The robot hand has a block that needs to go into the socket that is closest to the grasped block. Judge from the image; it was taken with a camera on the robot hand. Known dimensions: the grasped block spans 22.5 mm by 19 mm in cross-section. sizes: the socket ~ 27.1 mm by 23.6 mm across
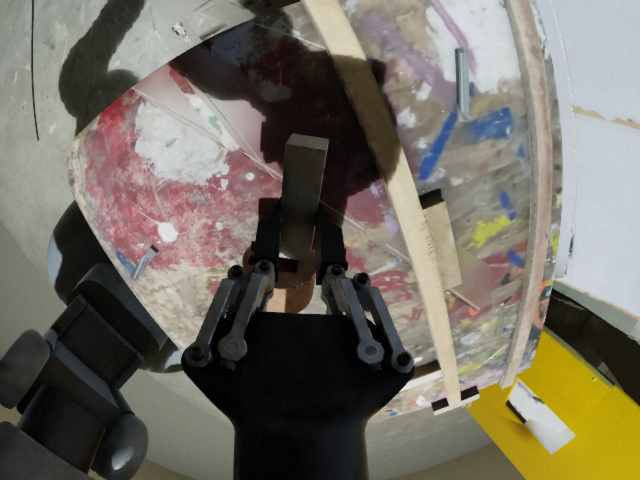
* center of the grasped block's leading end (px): (295, 250)
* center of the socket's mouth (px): (280, 259)
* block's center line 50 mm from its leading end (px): (302, 191)
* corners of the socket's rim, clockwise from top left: (264, 247), (298, 251), (296, 272), (260, 269)
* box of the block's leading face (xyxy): [277, 240, 312, 262]
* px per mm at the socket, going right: 1.3
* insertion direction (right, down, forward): [-0.12, 0.75, 0.65]
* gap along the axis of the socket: 12 mm
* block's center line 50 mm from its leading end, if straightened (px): (300, 192)
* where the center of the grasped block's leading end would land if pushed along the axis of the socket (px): (294, 262)

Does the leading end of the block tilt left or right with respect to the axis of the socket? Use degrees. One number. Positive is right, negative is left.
-1

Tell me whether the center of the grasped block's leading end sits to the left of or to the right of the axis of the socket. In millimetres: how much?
right, 11 mm

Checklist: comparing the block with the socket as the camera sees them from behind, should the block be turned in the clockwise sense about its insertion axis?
No

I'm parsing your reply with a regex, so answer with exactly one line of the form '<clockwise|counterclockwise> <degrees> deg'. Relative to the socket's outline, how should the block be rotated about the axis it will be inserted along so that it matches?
counterclockwise 6 deg

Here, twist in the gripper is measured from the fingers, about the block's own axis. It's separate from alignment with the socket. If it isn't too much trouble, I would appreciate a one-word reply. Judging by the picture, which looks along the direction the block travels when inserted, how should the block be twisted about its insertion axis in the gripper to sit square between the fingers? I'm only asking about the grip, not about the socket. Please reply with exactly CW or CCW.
CCW

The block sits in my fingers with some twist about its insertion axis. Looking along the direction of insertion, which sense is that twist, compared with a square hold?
Clockwise

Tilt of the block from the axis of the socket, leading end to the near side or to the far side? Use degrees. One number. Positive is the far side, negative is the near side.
-1

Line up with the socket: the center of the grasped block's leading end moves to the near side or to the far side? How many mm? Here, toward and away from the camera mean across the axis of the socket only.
far side, 1 mm
